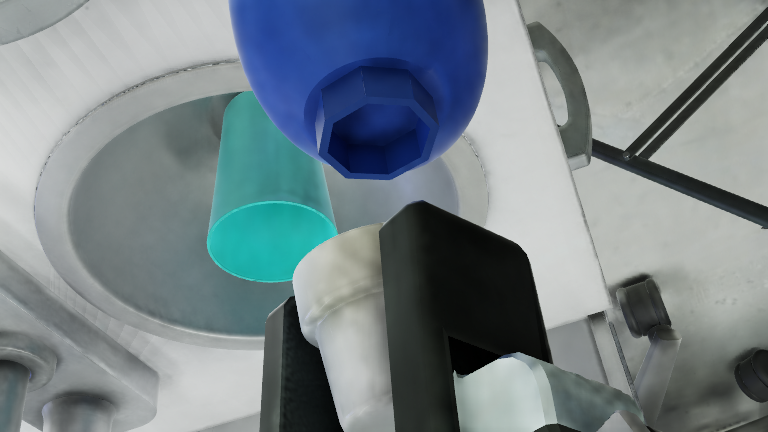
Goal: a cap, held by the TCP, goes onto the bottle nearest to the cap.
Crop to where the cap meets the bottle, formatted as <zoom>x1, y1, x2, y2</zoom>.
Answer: <zoom>190, 60, 510, 380</zoom>
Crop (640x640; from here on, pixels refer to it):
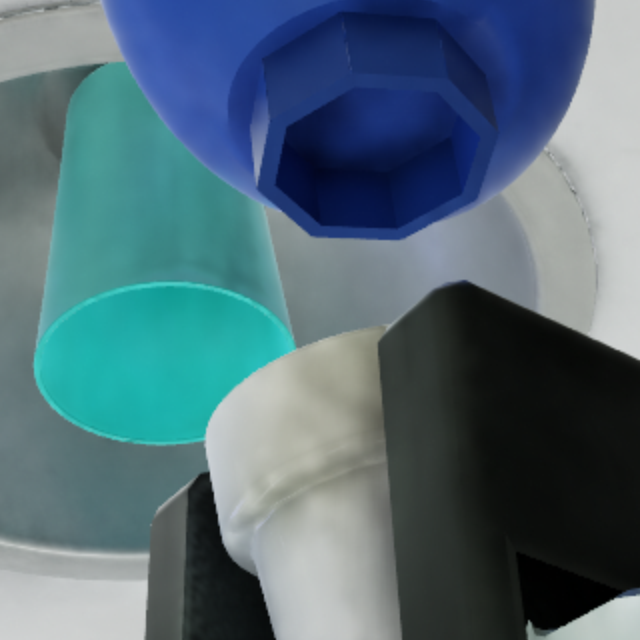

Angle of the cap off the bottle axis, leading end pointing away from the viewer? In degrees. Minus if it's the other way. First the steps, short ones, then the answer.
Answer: If it were straight, the cap would be seen about 54° from end-on
It's seen about 63° from end-on
Its tail end leans 63 - 54 = 9° away from the viewer, so its leading end points toward the viewer
=> -9

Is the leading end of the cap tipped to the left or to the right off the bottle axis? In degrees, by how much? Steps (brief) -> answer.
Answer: Leading end at [371, 408]
10 mm back along its center line: [401, 531]
If it were straight, that would be at [386, 523]
The difference has a component of 13.5 px to the right
At about 14.33 px/mm, that's 13.5 / 14.33 = 0.9 mm
Its tail end leans asin(0.9 / 10) = 5° that way, so its leading end points to the left
=> Left, 5 degrees

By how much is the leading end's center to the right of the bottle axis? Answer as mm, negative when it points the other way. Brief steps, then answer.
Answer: Leading end at [371, 408], bottle at [376, 161]
Gap along the axis ≈ 21.0 mm
Pushed straight on, it lands at [343, 200]
Its miss has a component of 38.7 px to the left
Scale that way ≈ 12.5 px/mm
Offset = 38.7 / 12.5 = 3.1 mm
=> -3.1

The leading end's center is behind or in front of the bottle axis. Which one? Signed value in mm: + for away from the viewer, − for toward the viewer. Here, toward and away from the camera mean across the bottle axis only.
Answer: 3.8

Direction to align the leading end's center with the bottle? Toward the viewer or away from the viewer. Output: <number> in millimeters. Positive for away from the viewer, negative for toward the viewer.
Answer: -3.8

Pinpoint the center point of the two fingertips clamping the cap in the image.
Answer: [403, 447]

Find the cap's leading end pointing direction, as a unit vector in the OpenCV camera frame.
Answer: [-0.22, -0.84, 0.50]

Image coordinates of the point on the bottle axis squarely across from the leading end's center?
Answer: [409, 370]
